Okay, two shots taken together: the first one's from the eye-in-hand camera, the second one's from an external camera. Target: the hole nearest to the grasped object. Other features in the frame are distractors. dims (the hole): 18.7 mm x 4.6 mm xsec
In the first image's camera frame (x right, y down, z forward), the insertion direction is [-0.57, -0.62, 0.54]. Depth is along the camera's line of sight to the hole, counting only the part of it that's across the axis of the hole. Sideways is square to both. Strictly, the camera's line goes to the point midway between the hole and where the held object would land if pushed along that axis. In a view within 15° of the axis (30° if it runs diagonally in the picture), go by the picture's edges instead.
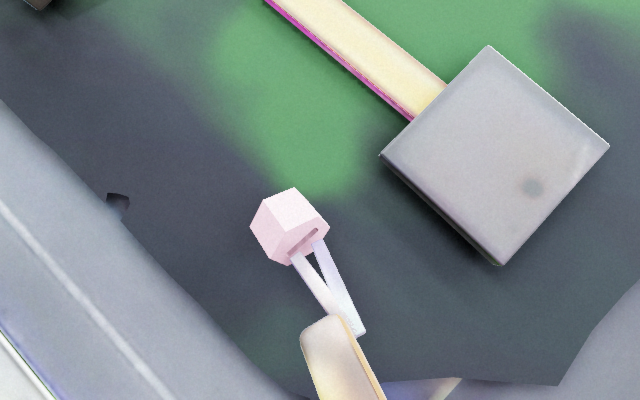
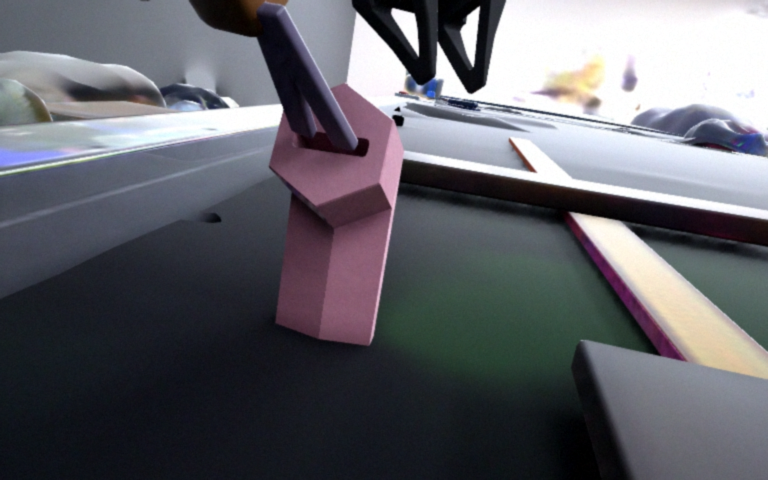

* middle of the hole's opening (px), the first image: (301, 242)
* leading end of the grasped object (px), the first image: (305, 248)
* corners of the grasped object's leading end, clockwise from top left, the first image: (287, 255), (321, 236), (323, 240), (290, 259)
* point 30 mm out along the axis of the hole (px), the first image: (342, 297)
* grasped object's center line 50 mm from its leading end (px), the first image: (363, 365)
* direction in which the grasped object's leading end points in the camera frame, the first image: [-0.40, -0.61, 0.68]
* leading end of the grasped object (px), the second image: (326, 139)
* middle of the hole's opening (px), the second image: (330, 142)
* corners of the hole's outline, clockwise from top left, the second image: (295, 128), (370, 139), (366, 157), (291, 146)
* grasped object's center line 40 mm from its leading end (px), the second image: (259, 12)
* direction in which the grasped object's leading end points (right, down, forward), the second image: [0.22, 0.43, 0.88]
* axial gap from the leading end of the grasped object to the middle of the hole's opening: 3.3 mm
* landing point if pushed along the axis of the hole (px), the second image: (329, 144)
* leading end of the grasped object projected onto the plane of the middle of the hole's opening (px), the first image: (302, 242)

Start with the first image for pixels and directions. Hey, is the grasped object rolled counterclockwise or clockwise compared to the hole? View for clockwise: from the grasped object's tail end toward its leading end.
clockwise

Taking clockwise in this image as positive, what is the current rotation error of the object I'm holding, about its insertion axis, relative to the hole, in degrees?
+11°

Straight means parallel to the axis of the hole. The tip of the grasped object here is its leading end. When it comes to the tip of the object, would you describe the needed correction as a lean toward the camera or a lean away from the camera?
Toward

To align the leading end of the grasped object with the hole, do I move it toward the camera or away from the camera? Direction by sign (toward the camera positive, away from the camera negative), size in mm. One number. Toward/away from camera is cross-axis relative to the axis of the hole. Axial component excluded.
+0.4

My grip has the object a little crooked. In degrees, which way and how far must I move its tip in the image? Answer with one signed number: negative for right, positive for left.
8°

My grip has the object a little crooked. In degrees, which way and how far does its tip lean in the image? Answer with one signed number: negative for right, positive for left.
-8°
